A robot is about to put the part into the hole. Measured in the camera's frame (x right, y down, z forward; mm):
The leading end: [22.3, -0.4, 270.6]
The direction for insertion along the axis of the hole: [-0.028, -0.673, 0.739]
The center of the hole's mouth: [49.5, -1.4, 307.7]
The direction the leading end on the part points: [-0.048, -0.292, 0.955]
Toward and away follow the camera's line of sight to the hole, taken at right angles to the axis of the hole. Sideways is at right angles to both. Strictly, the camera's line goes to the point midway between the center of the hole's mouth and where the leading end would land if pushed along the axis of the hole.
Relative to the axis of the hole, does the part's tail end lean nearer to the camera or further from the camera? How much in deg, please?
Nearer, 25°
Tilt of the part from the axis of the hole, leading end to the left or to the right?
Left
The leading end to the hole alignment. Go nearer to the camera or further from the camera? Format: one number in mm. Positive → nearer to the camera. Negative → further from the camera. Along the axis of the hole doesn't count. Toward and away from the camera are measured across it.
-29.6
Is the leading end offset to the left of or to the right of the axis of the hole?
Left
